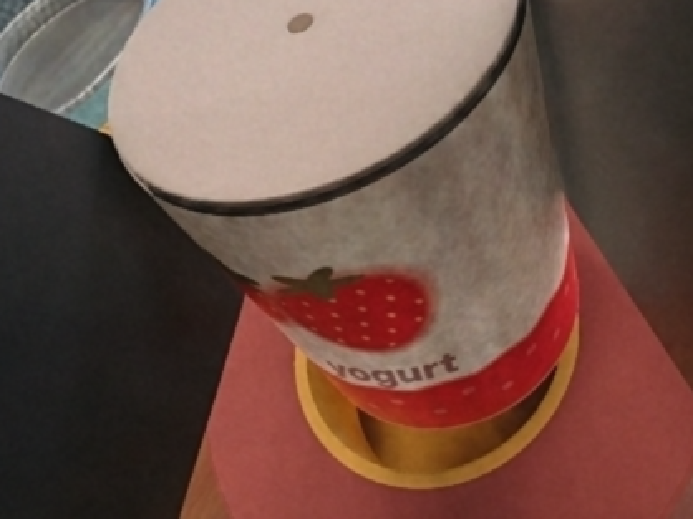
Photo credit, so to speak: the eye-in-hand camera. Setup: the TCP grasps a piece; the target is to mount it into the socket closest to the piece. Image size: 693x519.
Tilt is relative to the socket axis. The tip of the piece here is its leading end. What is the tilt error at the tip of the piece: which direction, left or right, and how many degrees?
Left, 5°
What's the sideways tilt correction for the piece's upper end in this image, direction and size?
Left, 5°
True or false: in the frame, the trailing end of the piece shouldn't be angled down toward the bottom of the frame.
False
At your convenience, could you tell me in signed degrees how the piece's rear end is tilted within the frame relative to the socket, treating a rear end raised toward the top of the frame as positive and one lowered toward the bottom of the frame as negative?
+2°
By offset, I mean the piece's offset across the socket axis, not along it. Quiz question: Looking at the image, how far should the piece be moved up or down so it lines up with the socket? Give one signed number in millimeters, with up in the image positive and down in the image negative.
-1.8 mm
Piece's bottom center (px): (440, 298)
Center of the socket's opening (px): (426, 331)
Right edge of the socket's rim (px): (561, 307)
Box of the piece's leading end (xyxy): [316, 189, 579, 432]
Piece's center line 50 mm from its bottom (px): (338, 97)
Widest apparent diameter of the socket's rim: 272 px
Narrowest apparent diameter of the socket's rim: 241 px
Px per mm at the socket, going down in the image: 5.2
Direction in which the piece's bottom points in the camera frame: [0.31, 0.57, 0.76]
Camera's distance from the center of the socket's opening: 12.6 cm
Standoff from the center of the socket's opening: 7.9 mm
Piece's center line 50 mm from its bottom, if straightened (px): (301, 117)
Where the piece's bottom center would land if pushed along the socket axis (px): (454, 316)
